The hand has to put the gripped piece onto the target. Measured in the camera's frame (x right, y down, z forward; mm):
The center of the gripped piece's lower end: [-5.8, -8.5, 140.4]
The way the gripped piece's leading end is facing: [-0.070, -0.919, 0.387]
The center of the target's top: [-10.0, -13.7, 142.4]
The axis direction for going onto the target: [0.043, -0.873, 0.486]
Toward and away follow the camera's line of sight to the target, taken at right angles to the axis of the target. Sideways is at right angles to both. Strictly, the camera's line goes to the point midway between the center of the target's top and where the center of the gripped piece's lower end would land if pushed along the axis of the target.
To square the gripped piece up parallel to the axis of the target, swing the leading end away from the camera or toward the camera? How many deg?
away, 6 degrees
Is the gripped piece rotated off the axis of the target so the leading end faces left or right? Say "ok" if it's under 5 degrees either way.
left
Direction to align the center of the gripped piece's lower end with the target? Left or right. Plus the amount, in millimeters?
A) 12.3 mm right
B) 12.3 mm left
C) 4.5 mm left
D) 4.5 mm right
C
